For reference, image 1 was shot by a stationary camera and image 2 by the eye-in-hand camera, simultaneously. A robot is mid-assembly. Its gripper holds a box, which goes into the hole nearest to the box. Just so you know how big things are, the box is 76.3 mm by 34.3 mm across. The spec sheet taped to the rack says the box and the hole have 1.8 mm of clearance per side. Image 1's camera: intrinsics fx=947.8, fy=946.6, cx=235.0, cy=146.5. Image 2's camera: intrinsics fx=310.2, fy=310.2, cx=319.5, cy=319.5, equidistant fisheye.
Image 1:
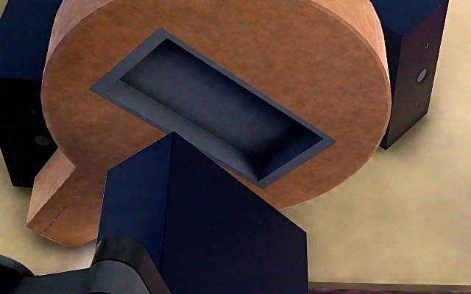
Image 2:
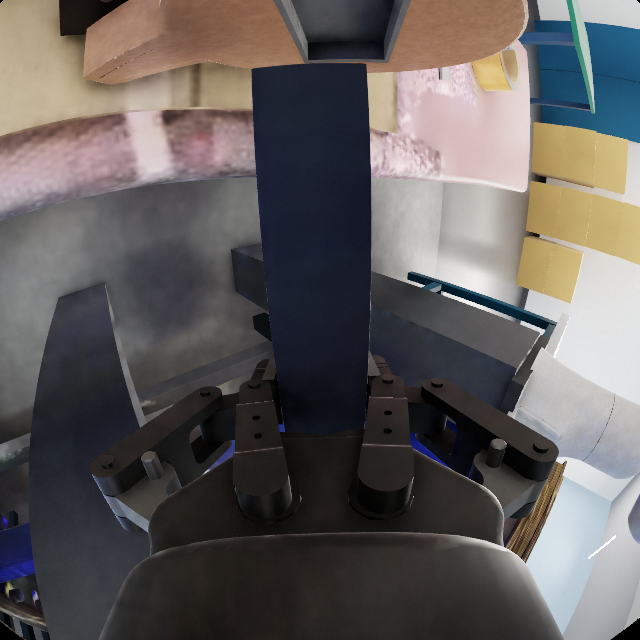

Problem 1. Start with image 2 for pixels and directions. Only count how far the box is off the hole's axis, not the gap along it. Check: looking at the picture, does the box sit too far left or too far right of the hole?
Too far left

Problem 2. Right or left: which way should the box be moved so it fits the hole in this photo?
right

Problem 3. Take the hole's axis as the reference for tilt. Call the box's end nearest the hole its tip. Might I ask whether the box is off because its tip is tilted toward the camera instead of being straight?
No

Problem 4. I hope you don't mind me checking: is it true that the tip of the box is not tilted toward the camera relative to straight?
Yes

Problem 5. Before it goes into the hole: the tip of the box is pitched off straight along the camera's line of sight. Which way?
Away from the lens

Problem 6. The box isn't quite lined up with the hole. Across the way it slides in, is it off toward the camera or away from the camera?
away
